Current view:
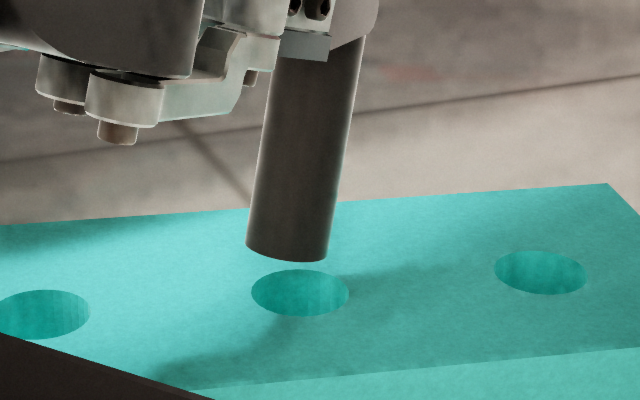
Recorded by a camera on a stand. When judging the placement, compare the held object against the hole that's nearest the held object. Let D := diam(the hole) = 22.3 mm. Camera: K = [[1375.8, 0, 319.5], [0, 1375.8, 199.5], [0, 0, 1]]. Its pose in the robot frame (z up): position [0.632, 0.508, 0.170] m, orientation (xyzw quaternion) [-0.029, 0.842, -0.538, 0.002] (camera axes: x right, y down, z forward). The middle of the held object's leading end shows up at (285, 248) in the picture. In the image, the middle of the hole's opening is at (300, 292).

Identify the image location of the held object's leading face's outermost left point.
(244, 242)
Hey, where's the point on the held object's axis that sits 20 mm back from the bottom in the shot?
(300, 162)
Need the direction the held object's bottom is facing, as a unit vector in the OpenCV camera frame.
[-0.16, 0.95, 0.25]
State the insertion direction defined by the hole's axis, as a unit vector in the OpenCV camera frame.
[-0.03, 0.91, 0.42]
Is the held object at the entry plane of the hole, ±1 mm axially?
no
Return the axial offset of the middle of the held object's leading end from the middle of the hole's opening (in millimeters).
12.5 mm
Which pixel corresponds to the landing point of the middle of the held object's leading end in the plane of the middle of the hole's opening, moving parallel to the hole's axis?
(284, 297)
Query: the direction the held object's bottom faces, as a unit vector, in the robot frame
[0.13, 0.18, -0.97]
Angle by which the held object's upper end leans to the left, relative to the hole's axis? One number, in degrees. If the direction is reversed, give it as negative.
-8
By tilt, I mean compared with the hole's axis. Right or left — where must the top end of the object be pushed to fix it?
It must be pushed to the left.
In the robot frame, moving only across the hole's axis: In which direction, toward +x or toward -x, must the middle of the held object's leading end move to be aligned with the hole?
-x
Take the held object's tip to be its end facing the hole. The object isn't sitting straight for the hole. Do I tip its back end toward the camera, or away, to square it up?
Toward
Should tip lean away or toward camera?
away
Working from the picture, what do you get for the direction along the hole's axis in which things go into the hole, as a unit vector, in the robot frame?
[0.00, 0.00, -1.00]
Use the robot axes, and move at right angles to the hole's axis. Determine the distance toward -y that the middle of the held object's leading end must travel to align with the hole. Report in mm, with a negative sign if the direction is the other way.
+3.1
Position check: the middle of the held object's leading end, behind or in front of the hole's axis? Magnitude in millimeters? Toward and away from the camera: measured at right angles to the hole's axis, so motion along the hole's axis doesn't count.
in front, 2.9 mm
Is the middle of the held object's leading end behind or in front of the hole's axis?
in front
